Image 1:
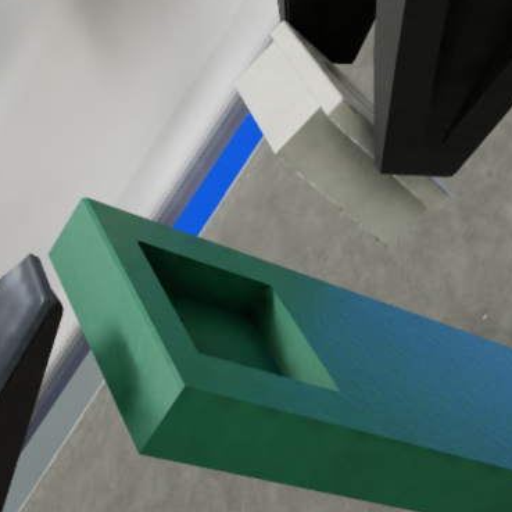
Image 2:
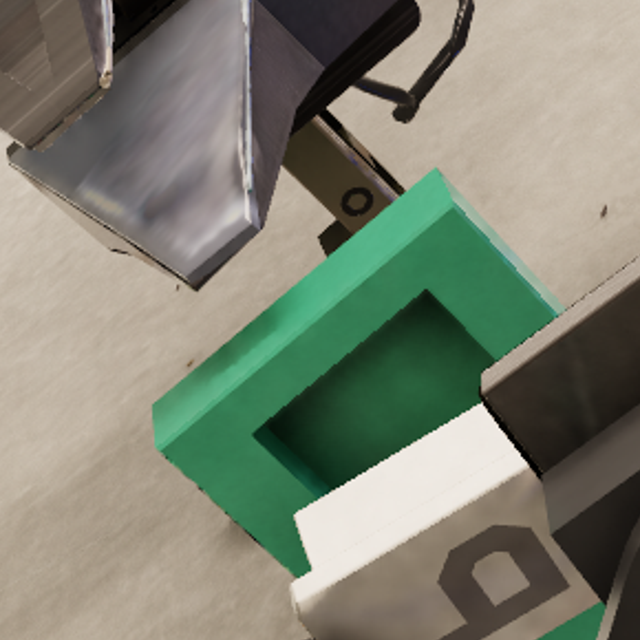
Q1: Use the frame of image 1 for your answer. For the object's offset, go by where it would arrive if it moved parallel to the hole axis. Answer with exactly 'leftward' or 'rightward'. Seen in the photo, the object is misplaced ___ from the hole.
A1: leftward
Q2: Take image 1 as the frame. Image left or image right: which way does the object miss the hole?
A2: Image left
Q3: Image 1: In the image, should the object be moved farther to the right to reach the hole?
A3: Yes
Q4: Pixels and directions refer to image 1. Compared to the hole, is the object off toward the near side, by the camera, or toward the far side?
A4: Toward the near side, 1 mm.
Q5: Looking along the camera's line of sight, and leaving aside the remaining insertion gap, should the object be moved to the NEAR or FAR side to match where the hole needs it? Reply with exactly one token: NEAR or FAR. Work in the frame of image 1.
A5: FAR
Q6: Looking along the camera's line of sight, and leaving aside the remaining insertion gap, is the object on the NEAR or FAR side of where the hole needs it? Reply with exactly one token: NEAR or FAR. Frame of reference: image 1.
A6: NEAR
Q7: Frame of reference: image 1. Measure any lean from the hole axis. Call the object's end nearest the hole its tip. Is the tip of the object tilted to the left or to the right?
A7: The tip is tilted to the left.
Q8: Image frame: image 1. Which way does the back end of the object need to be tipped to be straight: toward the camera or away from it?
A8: The back end needs to be tipped toward the camera.
